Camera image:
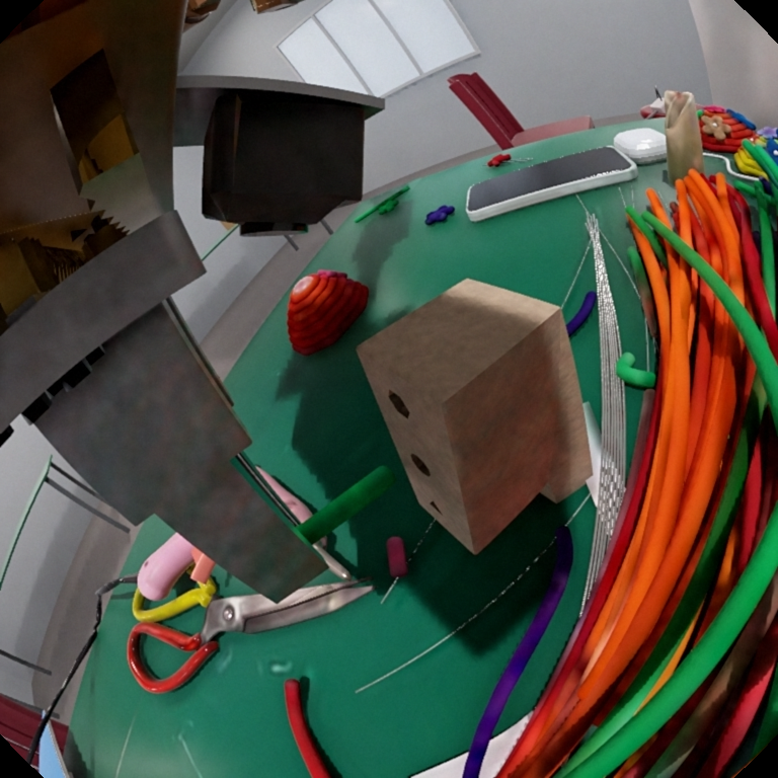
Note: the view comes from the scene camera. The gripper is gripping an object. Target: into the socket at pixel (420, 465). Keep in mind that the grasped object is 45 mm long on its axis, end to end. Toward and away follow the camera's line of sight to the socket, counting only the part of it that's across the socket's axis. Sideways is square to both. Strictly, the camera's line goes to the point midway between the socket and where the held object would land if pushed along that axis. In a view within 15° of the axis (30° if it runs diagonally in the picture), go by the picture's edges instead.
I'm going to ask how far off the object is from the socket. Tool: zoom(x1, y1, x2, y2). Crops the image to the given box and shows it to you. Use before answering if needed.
zoom(280, 350, 490, 560)
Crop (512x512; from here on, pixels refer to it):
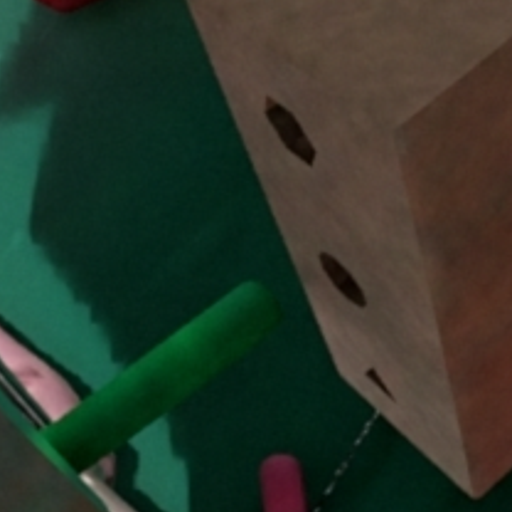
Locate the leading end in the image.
[271, 297]
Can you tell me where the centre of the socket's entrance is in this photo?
[342, 280]
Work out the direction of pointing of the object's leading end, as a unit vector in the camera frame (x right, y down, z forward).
[0.78, -0.54, 0.33]
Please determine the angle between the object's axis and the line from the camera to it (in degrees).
78
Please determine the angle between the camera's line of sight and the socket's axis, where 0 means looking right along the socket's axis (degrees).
76
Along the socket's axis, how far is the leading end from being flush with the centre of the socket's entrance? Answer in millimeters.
5 mm
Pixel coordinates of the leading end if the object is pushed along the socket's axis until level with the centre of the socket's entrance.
[305, 270]
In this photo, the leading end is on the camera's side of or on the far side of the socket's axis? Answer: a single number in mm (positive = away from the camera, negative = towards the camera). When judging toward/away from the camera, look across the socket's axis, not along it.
9
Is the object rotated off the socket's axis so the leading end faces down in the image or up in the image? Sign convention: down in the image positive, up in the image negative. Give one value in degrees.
0
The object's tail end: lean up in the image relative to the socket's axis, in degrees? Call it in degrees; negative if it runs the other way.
0
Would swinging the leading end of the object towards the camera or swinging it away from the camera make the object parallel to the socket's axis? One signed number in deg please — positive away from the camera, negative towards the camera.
-1
